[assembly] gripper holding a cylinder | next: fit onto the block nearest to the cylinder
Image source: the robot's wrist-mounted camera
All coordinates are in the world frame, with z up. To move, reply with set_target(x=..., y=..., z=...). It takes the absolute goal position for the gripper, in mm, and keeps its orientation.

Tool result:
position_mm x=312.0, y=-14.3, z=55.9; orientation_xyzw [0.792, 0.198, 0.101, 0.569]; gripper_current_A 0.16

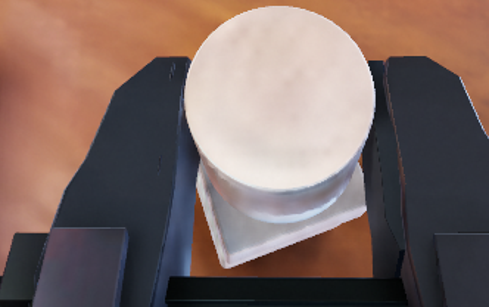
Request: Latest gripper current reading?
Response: 0.16 A
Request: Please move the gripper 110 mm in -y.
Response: set_target(x=312.0, y=-124.3, z=55.9)
